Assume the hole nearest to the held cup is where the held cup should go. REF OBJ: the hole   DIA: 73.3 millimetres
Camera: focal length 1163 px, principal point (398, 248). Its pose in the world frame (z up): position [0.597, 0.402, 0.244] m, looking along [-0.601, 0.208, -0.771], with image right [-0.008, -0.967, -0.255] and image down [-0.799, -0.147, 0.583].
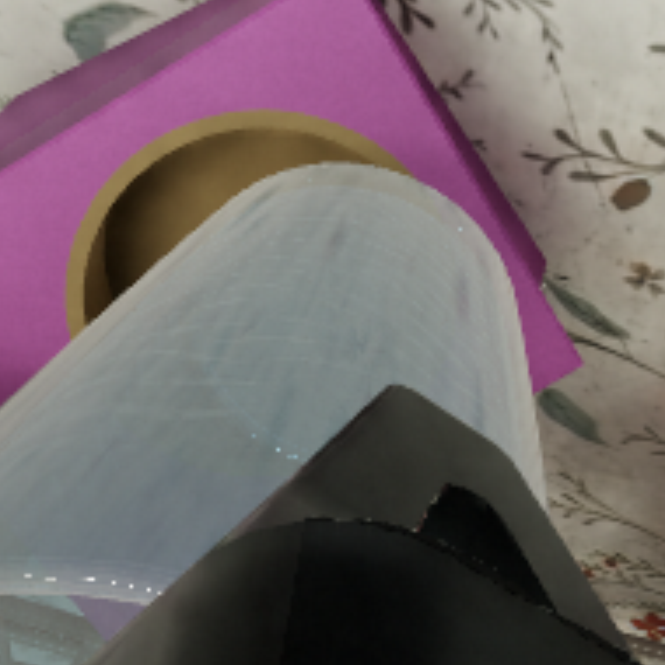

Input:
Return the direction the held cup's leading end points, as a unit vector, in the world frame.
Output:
[-0.29, 0.14, -0.95]
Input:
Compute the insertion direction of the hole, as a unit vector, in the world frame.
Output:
[-0.32, 0.35, -0.88]
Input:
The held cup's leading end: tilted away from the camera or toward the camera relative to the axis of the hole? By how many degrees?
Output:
toward, 1°
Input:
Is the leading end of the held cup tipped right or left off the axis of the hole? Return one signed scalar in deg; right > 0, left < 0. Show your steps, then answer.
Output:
Leading end at (347, 324)
50 mm back along its center line: (300, 455)
If it were straight, that would be at (370, 443)
The difference has a component of 70.3 px left
At about 6.47 px/mm, that's 70.3 / 6.47 = 10.9 mm
Its back end leans asin(10.9 / 50) = 13° that way, so its leading end points right
Answer: 13
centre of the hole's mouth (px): (265, 302)
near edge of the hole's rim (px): (245, 128)
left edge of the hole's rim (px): (85, 321)
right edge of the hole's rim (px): (441, 284)
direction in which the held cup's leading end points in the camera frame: [0.10, -0.34, 0.93]
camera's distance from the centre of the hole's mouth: 24.2 cm
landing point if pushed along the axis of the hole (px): (342, 298)
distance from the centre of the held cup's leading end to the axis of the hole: 15.8 mm
